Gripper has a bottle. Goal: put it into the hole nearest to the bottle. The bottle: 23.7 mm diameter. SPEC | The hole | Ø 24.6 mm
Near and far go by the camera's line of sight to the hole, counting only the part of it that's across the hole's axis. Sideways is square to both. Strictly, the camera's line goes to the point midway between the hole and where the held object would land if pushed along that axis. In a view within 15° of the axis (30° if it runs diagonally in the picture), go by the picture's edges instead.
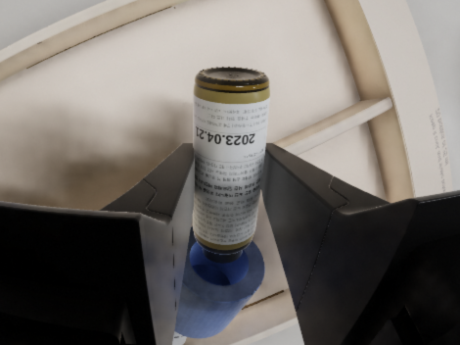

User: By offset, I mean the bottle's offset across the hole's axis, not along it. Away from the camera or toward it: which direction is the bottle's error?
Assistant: Away from the camera.
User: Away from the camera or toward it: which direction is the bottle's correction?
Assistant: Toward the camera.
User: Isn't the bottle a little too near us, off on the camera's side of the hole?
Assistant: No
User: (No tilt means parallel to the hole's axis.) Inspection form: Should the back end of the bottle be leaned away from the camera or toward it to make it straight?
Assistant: The back end should be leaned 6° toward the camera.
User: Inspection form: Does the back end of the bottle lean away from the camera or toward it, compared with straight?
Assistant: The back end leans 6° away from the camera.
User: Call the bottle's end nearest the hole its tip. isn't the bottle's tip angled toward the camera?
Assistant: yes
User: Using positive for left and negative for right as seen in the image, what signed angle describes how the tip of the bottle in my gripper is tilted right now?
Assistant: -16°
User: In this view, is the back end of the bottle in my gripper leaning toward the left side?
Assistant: Yes
